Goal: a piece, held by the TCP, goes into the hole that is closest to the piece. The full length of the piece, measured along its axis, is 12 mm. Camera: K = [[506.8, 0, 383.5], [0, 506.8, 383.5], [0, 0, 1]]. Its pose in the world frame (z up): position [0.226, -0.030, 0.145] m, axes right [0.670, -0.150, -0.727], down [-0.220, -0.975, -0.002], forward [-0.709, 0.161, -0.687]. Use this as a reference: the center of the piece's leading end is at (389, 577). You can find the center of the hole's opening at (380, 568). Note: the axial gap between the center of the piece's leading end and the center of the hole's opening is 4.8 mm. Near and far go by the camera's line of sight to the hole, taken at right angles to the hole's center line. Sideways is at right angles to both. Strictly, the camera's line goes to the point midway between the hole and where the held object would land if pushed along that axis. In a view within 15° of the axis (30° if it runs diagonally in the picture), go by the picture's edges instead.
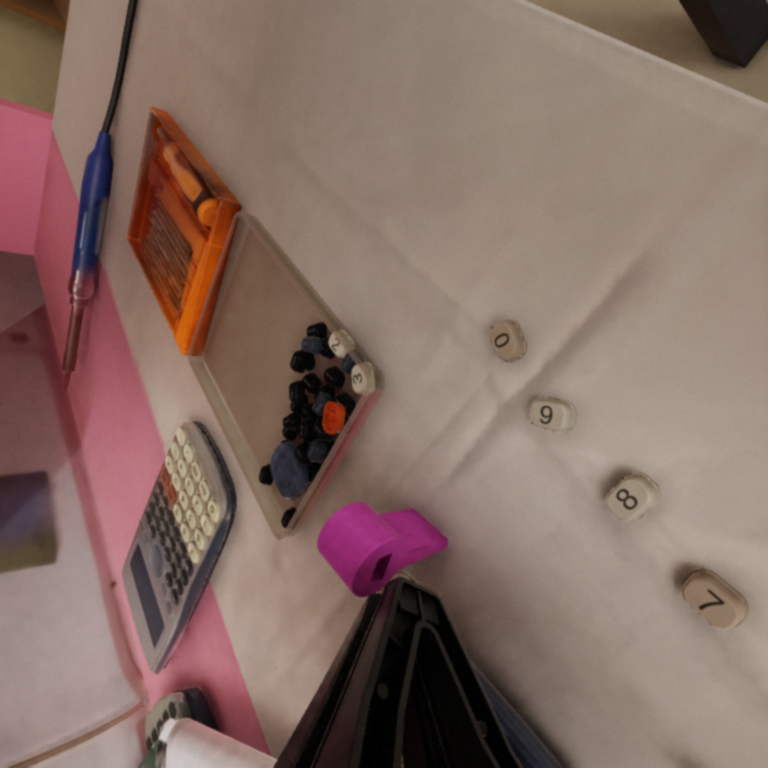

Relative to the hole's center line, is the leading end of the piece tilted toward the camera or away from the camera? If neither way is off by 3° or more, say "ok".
toward

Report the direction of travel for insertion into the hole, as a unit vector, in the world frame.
[-0.78, 0.63, 0.00]

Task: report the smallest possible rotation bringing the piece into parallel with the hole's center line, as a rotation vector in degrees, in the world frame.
[-9, -11, 15]

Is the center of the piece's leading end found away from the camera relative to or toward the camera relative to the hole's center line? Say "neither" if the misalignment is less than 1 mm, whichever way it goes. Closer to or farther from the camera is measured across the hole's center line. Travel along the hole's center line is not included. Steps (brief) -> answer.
Leading end at (389, 577), hole at (380, 568)
Gap along the axis ≈ 4.8 mm
Pushed straight in, it lands at (378, 565)
Its miss has a component of 3.7 px toward the camera
Scale that way ≈ 1.82 px/mm
Offset = 3.7 / 1.82 = 2.0 mm
=> toward

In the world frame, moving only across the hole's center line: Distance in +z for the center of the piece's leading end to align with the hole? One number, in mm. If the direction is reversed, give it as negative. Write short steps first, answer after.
Move right ≈ -0.1 mm, along [0.45, 0.57, -0.69]
Move away from the camera ≈ 2.0 mm, along [-0.43, -0.54, -0.73]
z: -0.1 × -0.69 + 2.0 × -0.73 = -1.4 mm
=> -1.4

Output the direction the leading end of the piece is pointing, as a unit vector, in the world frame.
[-0.57, 0.78, 0.25]
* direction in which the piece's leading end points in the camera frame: [-0.68, -0.64, 0.36]
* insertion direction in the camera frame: [-0.62, -0.44, 0.65]
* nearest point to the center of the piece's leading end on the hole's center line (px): (392, 580)
